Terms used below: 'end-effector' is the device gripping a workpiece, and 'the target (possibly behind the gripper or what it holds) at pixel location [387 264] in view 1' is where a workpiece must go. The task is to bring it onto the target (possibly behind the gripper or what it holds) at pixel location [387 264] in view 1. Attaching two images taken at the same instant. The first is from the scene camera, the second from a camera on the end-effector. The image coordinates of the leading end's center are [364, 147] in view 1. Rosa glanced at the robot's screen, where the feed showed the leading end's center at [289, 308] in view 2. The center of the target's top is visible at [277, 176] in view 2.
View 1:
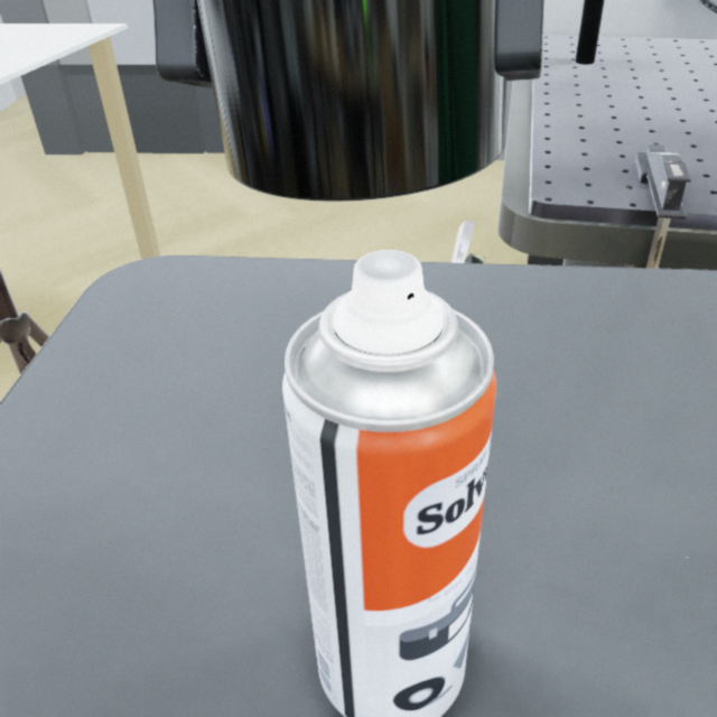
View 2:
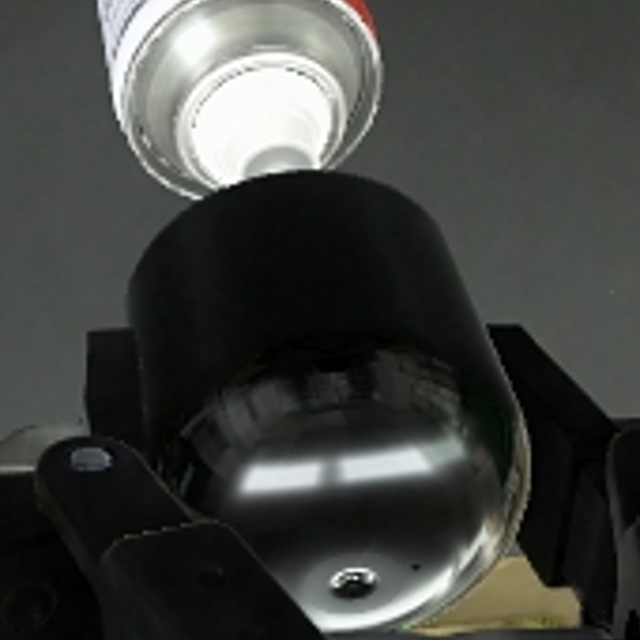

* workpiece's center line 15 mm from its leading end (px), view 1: [358, 65]
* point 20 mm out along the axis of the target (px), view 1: [386, 179]
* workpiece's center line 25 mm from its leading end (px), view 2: [315, 421]
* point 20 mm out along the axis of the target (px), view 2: [301, 249]
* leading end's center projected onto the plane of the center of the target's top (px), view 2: [256, 200]
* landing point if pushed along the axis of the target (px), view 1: [368, 275]

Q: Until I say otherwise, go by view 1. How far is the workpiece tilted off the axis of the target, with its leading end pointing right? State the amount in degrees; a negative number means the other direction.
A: 3

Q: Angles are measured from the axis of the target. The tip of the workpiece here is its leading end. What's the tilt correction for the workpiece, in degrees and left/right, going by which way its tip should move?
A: 3° left

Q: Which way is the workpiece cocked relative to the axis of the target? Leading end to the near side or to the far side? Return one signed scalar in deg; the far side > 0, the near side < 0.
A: -4

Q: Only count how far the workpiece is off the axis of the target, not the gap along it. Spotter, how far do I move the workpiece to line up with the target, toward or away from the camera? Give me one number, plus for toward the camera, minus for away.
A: -4.2 mm
